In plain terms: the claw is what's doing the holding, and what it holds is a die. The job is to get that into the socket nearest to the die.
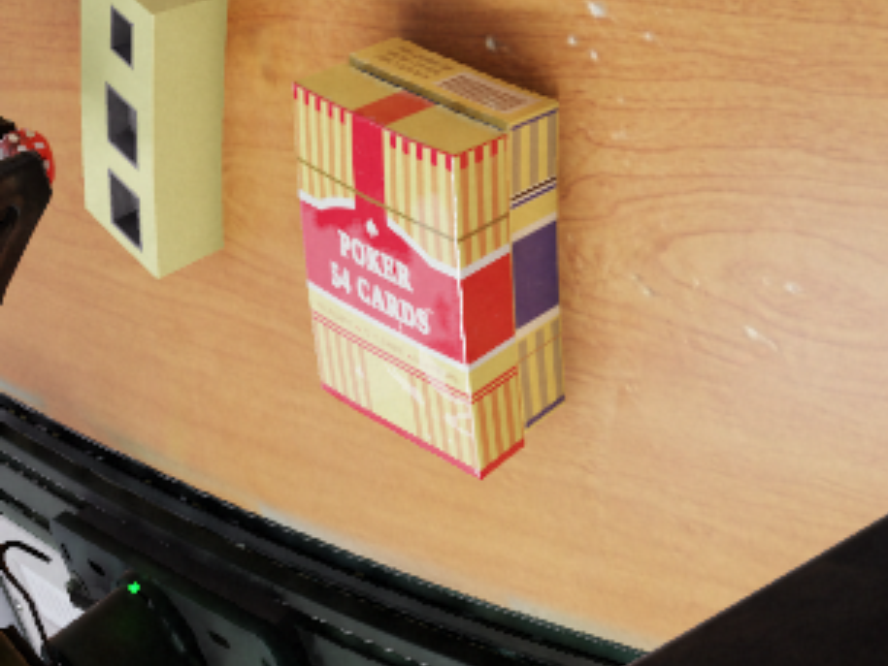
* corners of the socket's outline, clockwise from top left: (107, 86), (135, 112), (136, 166), (108, 139)
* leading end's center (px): (44, 160)
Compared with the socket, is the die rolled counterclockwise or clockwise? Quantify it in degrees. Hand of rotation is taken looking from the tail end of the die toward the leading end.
2° clockwise
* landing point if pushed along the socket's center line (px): (121, 131)
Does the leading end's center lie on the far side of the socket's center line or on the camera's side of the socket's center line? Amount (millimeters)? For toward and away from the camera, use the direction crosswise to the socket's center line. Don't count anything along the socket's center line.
Can't tell exactly from this view: somewhere between 7 mm to the camera's side and 3 mm to the far side. A closer look or another angle would help.
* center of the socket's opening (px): (121, 126)
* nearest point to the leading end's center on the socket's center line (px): (44, 155)
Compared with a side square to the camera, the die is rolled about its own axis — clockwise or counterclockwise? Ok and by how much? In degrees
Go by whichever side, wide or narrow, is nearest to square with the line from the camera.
34° clockwise
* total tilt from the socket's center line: 7°
